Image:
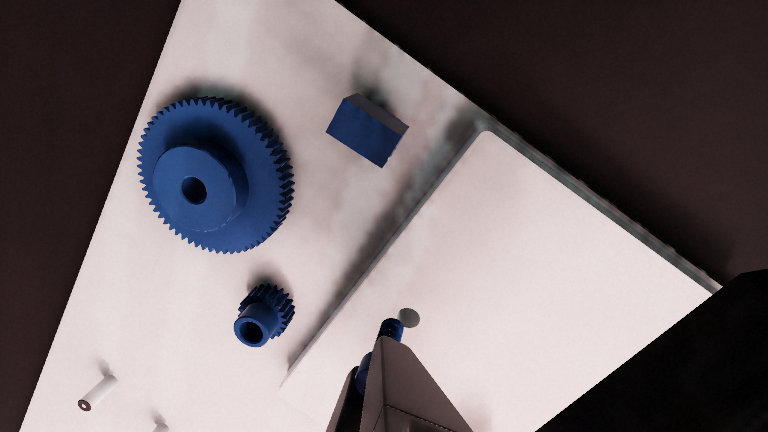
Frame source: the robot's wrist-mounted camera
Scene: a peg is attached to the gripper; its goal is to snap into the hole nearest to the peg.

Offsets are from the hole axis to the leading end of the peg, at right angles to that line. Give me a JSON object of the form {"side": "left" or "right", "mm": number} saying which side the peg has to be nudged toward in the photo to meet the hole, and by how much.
{"side": "right", "mm": 4.7}
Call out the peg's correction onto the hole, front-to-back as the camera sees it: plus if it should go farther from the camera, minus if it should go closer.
+6.6 mm
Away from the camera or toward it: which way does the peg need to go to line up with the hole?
away
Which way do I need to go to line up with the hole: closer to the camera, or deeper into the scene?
Deeper into the scene.
